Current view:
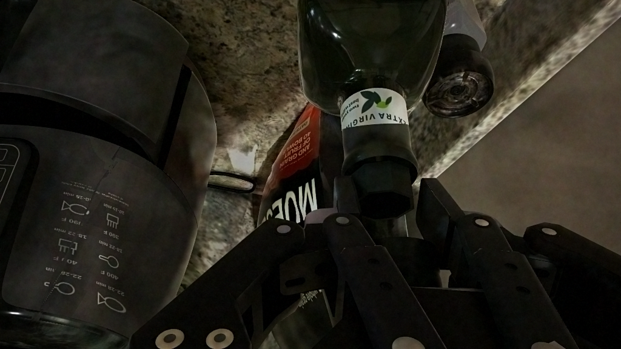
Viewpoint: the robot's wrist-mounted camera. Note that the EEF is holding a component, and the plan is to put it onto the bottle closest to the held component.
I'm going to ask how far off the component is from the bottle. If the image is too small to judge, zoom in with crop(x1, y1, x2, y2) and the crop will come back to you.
crop(320, 150, 470, 300)
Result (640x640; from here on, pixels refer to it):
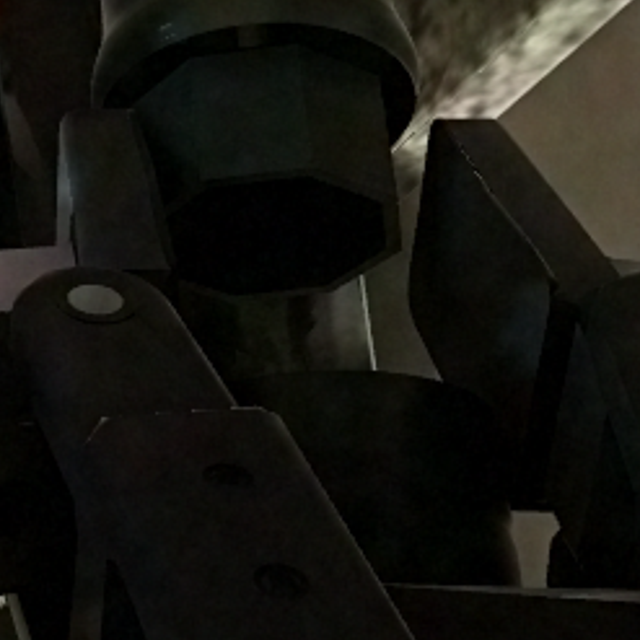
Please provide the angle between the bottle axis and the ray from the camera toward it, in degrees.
61
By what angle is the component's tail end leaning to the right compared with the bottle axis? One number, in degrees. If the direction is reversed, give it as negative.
-1
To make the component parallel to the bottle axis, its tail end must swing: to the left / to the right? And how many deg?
1° right
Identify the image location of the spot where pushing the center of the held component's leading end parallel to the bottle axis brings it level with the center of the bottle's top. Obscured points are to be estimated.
[289, 238]
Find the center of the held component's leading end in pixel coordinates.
[312, 434]
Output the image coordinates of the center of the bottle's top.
[270, 239]
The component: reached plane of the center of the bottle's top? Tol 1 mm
No
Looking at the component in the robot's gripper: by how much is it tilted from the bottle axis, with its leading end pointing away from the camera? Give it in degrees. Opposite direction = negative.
-4
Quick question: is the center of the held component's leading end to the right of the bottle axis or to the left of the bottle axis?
Right
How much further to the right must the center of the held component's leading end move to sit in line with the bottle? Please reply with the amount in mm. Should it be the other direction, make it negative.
-1.8
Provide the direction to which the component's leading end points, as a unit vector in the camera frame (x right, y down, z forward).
[0.01, -0.87, 0.50]
